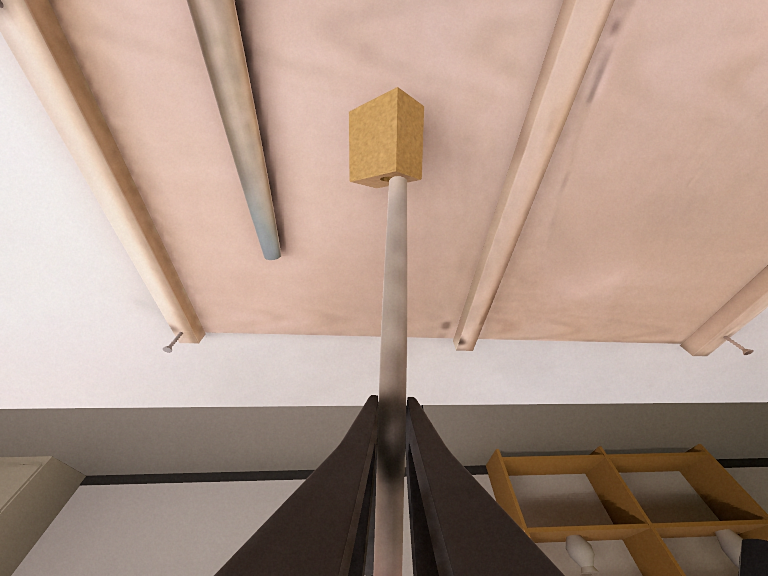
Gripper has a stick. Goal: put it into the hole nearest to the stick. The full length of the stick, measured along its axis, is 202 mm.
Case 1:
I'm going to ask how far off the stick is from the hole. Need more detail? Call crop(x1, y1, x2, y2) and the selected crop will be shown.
crop(350, 150, 480, 280)
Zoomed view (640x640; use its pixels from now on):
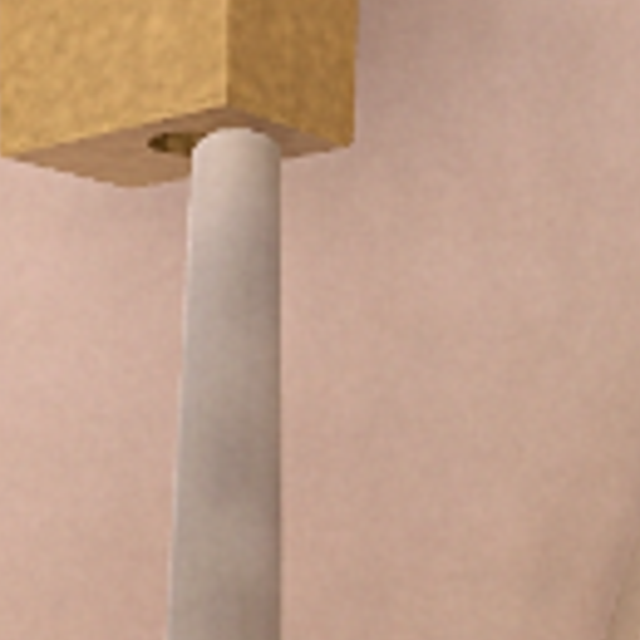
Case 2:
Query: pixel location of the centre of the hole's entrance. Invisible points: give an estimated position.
[197, 143]
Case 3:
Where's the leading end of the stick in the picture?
[237, 154]
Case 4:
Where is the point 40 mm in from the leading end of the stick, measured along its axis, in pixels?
[226, 589]
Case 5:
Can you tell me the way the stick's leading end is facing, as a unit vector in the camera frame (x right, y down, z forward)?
[0.03, -0.99, 0.16]
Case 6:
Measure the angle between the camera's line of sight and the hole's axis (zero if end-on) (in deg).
76 deg
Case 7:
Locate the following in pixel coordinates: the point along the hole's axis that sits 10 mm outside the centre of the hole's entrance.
[195, 252]
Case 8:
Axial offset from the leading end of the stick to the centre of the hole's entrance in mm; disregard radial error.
3.0 mm
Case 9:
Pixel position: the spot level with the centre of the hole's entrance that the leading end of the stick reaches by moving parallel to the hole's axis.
[237, 119]
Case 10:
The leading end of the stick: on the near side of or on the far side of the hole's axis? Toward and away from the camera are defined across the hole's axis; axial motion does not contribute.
Near side
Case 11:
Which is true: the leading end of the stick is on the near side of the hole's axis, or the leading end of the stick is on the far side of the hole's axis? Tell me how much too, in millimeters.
Near side, 8.6 mm
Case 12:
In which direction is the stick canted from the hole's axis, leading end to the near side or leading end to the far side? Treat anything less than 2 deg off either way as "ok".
Far side
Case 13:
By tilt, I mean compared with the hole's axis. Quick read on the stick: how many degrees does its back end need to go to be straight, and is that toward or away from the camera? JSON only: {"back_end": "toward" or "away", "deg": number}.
{"back_end": "away", "deg": 18}
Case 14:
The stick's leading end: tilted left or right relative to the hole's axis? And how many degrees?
Right, 1 deg
